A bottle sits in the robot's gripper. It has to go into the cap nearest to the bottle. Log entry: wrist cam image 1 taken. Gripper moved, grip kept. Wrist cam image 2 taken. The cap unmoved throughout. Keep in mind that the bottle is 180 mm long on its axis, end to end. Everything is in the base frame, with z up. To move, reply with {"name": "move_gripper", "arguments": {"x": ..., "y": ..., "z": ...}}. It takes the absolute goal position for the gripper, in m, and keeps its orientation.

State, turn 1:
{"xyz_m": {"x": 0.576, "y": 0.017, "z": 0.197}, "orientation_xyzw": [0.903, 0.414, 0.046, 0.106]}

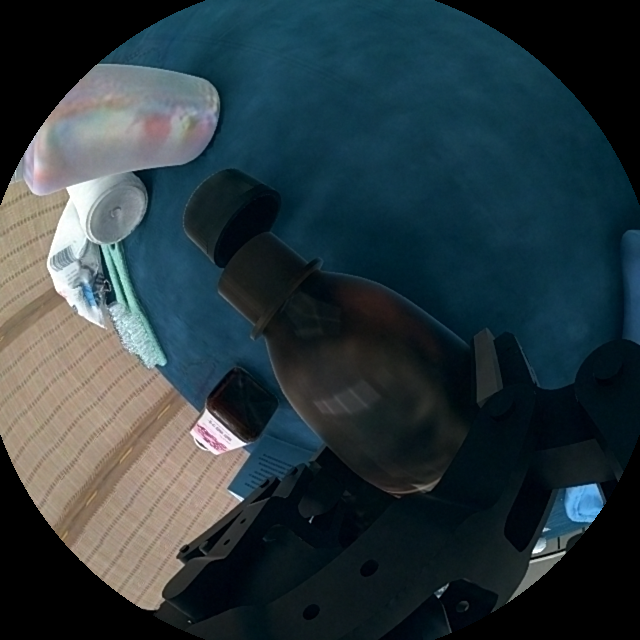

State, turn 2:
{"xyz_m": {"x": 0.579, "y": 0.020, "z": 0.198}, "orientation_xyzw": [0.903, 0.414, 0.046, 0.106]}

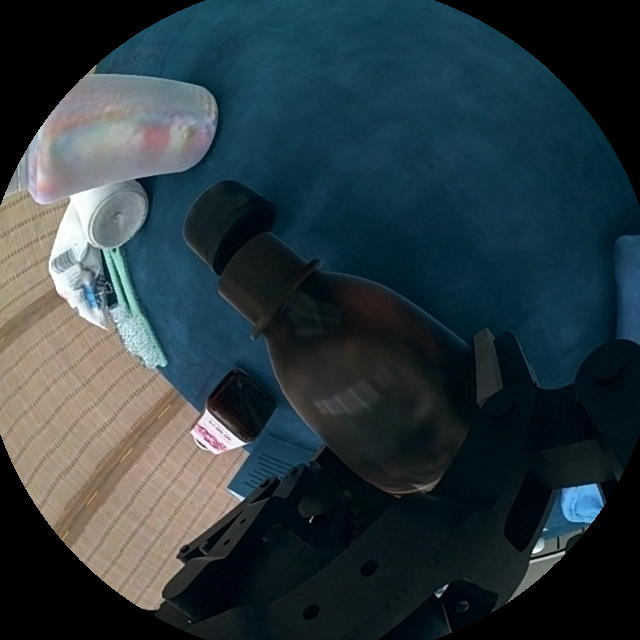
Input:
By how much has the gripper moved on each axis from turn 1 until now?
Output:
{"x": 0.003, "y": 0.003, "z": 0.001}
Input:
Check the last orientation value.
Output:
[0.903, 0.414, 0.046, 0.106]
